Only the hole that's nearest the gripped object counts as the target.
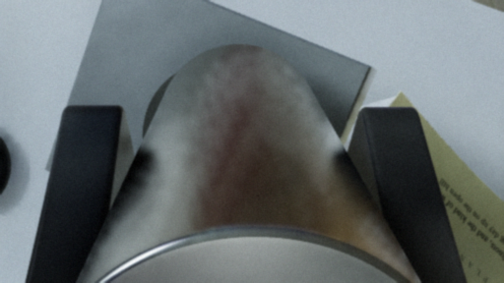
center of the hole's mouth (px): (213, 138)
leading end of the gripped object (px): (238, 122)
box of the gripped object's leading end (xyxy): [160, 44, 317, 194]
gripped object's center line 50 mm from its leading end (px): (243, 242)
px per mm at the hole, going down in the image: 4.5
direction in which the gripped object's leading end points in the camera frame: [-0.03, -0.31, 0.95]
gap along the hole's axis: 11.4 mm
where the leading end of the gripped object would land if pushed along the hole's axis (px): (252, 119)
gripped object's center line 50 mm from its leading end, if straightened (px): (127, 152)

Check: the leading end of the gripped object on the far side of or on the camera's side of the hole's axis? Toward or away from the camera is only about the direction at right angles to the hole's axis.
camera's side

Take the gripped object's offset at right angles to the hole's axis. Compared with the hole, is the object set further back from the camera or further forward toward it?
Further forward

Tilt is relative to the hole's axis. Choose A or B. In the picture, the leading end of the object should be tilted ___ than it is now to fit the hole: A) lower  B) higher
A

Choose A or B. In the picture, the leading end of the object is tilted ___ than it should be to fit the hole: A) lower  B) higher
B

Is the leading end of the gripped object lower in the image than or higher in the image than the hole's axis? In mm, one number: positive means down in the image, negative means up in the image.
-1.7

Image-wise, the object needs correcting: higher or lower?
Lower

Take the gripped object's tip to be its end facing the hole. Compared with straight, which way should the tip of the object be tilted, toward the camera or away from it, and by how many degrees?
Toward the camera, 11°
